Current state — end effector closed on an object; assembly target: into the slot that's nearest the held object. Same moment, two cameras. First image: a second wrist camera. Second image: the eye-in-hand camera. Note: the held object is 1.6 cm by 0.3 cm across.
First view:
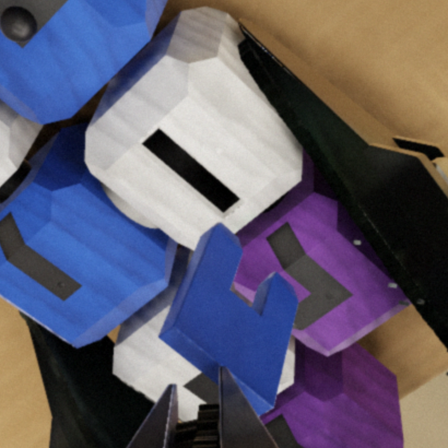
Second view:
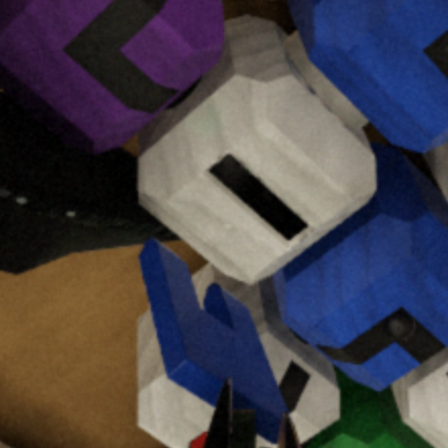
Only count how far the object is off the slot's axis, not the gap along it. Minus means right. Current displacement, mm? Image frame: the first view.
-10.8 mm

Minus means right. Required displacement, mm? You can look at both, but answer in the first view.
10.8 mm

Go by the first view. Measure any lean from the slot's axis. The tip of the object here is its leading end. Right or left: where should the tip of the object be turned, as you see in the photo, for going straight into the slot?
left

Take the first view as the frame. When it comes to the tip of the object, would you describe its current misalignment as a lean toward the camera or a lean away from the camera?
Toward

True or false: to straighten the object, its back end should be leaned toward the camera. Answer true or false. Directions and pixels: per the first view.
true

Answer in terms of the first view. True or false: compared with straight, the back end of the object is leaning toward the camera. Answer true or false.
false
